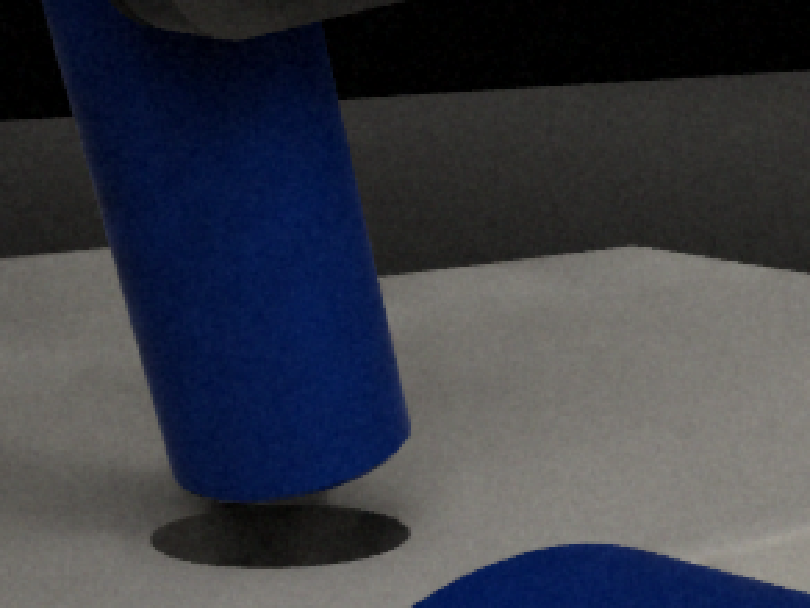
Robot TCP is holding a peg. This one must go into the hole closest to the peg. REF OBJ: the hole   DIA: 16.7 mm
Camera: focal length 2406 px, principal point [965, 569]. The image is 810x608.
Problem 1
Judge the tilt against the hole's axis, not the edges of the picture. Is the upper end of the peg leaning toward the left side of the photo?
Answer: Yes
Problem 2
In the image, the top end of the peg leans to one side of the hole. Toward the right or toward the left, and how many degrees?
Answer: Toward the left, 11°
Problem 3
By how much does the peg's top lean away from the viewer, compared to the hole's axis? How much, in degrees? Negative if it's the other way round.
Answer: -10
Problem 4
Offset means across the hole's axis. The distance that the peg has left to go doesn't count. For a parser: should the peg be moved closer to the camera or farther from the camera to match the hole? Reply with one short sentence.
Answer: It should be moved closer to the camera.
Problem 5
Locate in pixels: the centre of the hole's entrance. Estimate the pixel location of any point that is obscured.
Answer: [281, 533]
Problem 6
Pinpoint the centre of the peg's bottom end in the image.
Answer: [294, 453]
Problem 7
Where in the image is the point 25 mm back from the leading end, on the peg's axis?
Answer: [205, 96]
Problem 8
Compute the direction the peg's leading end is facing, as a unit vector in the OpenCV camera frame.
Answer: [0.10, 0.88, 0.46]
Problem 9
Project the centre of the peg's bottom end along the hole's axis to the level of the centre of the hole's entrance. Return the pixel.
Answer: [296, 528]
